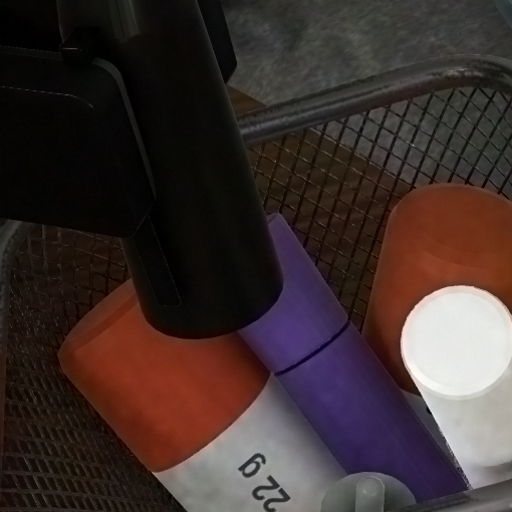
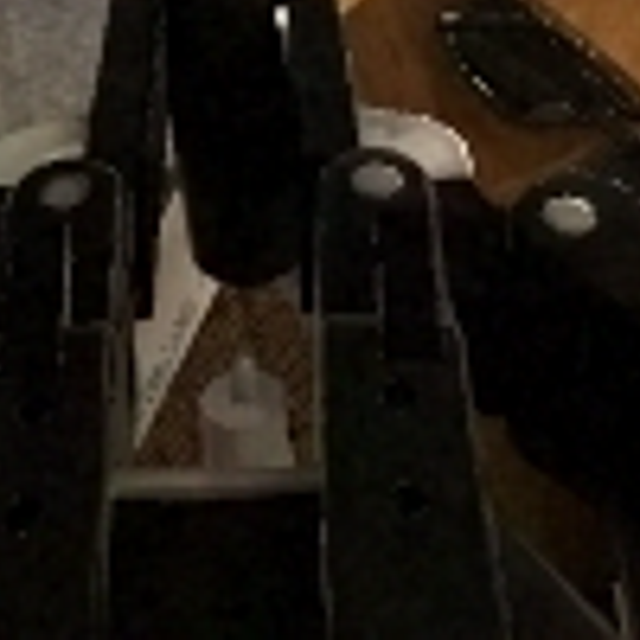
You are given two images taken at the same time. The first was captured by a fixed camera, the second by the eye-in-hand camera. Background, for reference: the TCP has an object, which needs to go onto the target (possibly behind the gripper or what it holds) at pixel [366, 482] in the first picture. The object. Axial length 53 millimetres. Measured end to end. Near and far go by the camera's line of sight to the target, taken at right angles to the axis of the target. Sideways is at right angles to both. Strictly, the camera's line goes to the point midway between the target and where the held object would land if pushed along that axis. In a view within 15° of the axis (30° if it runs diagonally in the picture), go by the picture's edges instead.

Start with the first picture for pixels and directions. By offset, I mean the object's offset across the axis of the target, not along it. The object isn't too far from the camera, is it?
Yes, it is.
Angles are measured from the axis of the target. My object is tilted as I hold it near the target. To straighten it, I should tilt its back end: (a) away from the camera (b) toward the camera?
b
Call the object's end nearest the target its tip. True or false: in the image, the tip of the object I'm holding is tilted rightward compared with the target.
False
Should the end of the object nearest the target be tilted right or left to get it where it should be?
right
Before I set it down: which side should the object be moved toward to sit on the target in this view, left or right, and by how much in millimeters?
Right, 7 millimeters
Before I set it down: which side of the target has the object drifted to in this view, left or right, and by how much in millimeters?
Left, 7 millimeters
